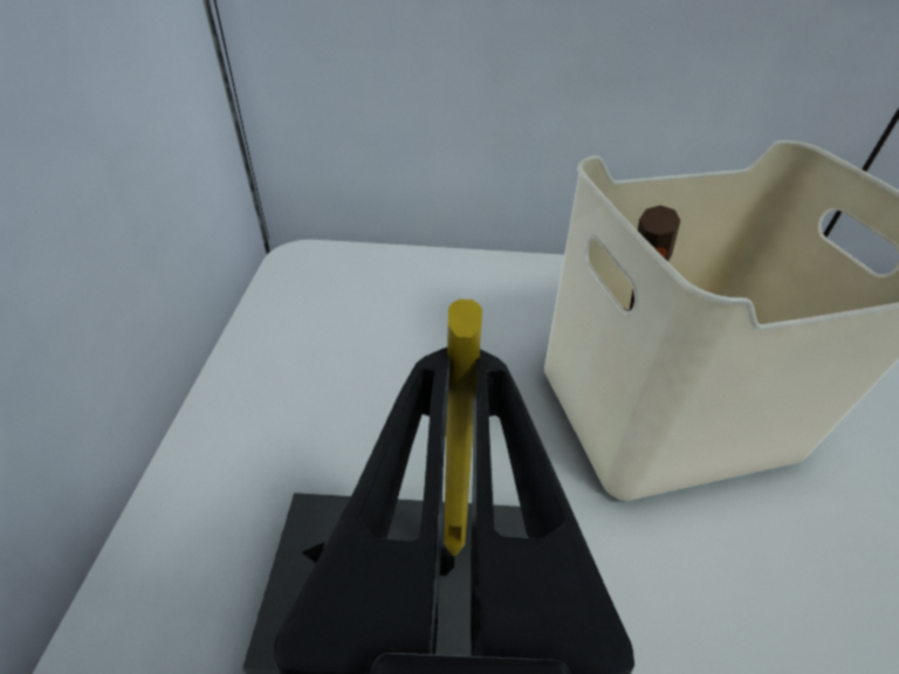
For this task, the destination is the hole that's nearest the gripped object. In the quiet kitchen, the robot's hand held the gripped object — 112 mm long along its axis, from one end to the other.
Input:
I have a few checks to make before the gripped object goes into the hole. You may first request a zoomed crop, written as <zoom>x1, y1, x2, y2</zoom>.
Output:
<zoom>390, 500, 510, 620</zoom>
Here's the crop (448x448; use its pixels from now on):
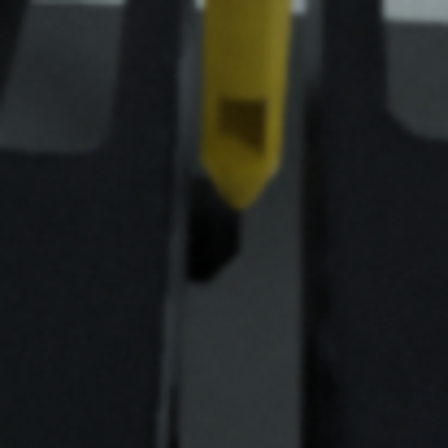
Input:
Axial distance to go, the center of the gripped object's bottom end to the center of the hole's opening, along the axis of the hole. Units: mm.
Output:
7.9 mm
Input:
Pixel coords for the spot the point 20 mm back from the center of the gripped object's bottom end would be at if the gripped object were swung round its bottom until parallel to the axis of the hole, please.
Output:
(247, 92)
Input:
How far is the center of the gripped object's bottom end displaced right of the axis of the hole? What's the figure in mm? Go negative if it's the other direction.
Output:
4.7
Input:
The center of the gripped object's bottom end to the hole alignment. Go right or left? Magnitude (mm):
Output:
4.7 mm left
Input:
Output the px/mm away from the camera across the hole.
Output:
10.2
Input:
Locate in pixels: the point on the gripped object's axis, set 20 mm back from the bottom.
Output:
(243, 94)
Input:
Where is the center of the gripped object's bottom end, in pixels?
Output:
(239, 196)
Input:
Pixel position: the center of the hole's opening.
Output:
(187, 227)
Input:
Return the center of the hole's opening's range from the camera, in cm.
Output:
20.6 cm
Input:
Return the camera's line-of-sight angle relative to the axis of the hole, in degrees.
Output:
24
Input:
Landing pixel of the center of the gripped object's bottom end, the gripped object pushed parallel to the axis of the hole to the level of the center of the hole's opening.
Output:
(235, 232)
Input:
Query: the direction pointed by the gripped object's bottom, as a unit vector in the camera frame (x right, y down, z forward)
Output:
[-0.01, 0.73, 0.69]
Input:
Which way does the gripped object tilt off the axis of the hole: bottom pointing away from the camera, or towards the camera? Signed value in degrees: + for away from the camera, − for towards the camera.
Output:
1
